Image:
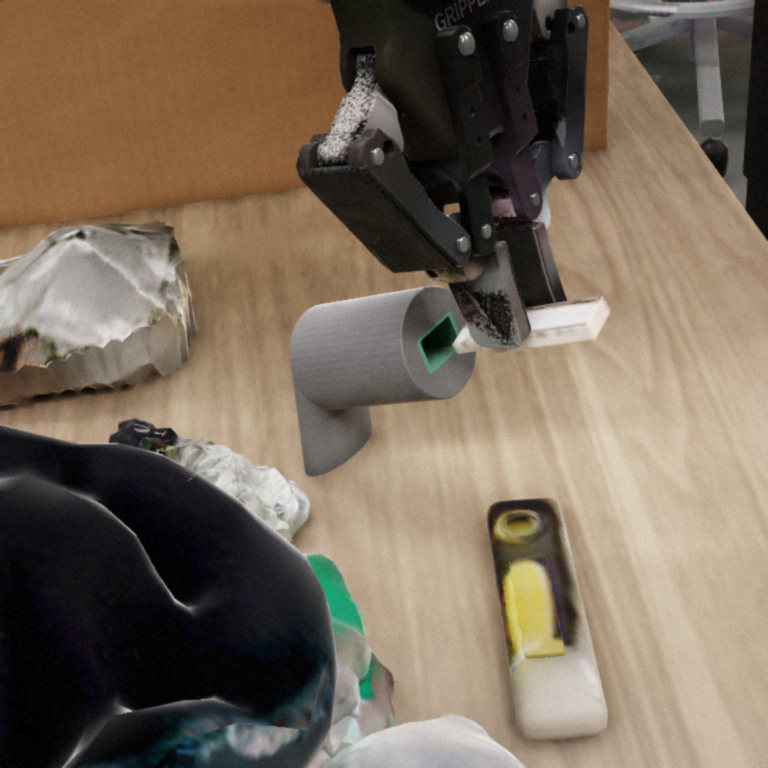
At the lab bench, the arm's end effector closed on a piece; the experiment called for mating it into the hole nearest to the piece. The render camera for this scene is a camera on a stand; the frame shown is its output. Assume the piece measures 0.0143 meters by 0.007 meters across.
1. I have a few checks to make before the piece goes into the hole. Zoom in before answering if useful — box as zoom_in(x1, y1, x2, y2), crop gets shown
zoom_in(370, 220, 610, 460)
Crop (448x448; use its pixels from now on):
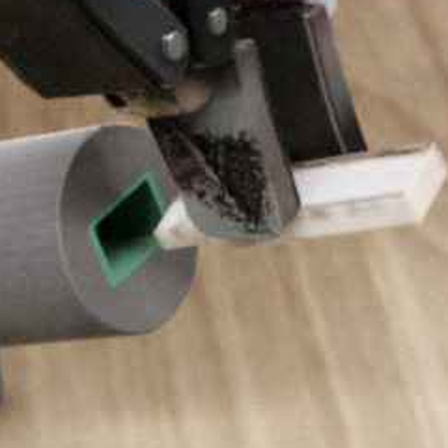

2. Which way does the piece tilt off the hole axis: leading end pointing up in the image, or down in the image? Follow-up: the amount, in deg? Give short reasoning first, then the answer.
Leading end at x=170, y=221
50 mm back along its center line: x=388, y=189
If it were straight, that would be at x=388, y=193
The difference has a component of 3.3 px up in the image
At about 5.71 px/mm, that's 3.3 / 5.71 = 0.6 mm
Its back end leans asin(0.6 / 50) = 1° that way, so its leading end points down in the image
=> Down, 1°

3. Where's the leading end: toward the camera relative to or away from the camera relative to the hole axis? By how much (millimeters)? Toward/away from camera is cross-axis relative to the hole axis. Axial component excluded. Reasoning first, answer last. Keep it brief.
Leading end at x=170, y=221, hole at x=130, y=228
Gap along the axis ≈ 7.5 mm
Pushed straight in, it lands at x=140, y=225
Its miss has a component of 10.0 px away from the camera
Scale that way ≈ 3.44 px/mm
Offset = 10.0 / 3.44 = 2.9 mm
=> Away, 2.9 mm

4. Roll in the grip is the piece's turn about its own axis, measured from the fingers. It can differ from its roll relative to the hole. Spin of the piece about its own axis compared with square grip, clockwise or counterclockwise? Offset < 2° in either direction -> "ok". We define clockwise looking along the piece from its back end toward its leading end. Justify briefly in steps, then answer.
Across its leading end, its midline runs from x=164, y=212 to x=176, y=230
Square in the fingers, that would run from x=166, y=211 to x=175, y=232
So it's rolled about 12° counterclockwise
=> Counterclockwise

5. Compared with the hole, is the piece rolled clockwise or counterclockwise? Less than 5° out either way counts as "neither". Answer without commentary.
Counterclockwise

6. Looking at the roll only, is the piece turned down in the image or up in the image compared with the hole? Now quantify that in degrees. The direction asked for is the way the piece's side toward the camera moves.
Down, 15°

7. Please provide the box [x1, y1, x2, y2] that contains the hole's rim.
[91, 179, 168, 278]

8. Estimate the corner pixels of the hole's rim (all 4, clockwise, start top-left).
x=91, y=224, x=146, y=179, x=168, y=232, x=114, y=278

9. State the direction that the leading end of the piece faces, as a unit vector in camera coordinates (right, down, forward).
[-0.73, 0.09, 0.68]
